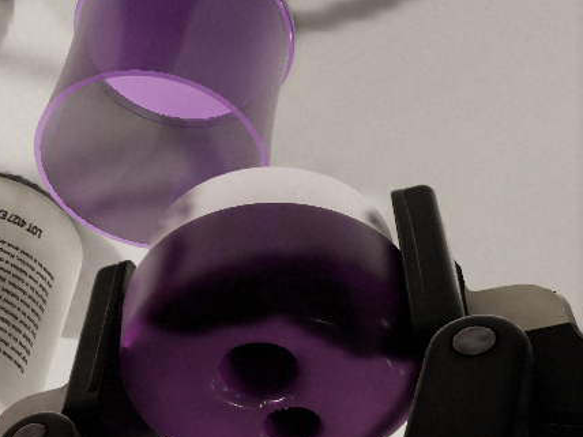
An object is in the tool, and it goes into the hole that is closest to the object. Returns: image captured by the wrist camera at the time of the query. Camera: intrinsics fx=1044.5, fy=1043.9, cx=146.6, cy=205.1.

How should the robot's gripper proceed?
Tilt the object's rear end 6° left and 5° farther from the camera, pivoting on its leading end. Move the object 2.3 cm left and 0.4 cm farther from the camera. Then push it straight in.
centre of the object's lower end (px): (269, 263)
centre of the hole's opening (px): (150, 166)
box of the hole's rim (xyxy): [39, 75, 262, 246]
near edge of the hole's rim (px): (161, 77)
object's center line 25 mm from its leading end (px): (274, 381)
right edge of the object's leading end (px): (390, 277)
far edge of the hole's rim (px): (140, 243)
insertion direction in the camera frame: [0.17, -0.69, 0.71]
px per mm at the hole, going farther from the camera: 4.0
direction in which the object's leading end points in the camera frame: [0.06, -0.64, 0.76]
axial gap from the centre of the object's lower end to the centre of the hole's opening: 2.2 cm
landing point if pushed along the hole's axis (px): (280, 173)
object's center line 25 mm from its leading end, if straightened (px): (254, 387)
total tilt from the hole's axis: 8°
